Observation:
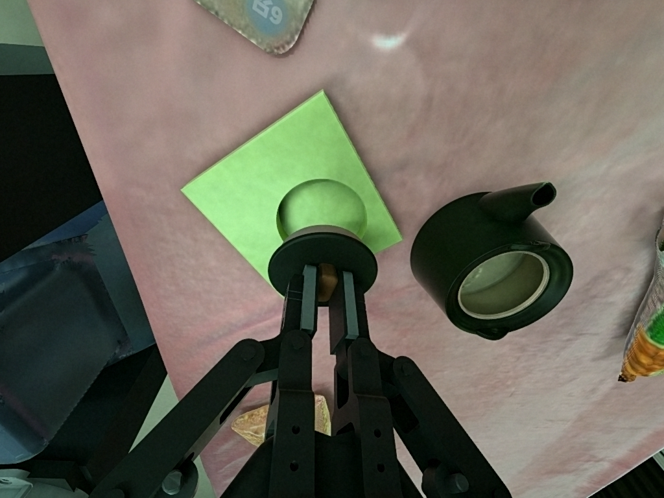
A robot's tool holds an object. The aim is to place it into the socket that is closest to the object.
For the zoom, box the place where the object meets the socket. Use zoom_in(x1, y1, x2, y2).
zoom_in(210, 170, 410, 370)
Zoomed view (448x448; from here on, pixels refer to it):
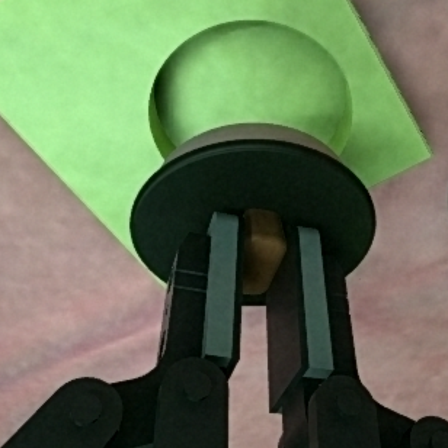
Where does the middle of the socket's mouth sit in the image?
(251, 118)
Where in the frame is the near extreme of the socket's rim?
(248, 19)
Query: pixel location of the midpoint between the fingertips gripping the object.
(255, 266)
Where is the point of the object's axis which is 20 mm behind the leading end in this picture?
(254, 256)
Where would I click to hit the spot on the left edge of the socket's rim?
(148, 120)
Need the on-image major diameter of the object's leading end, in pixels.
197 px
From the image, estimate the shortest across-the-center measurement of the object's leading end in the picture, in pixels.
137 px
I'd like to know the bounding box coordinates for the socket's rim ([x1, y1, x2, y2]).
[148, 19, 352, 202]
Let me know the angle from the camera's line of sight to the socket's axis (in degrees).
27°
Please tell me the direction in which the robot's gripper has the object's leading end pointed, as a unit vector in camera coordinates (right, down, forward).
[-0.03, -0.70, 0.72]
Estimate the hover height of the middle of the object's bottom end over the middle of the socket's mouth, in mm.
35.1 mm
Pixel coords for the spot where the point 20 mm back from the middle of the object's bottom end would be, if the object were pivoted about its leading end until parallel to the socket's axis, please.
(254, 244)
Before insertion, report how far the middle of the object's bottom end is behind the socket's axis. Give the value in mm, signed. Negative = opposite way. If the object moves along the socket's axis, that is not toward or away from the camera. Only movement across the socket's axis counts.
4.9
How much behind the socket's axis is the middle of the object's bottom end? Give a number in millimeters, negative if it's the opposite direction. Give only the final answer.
4.9
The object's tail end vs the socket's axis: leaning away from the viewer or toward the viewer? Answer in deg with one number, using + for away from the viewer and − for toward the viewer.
12
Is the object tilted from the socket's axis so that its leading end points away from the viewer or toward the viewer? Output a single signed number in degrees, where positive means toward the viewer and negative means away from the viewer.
12
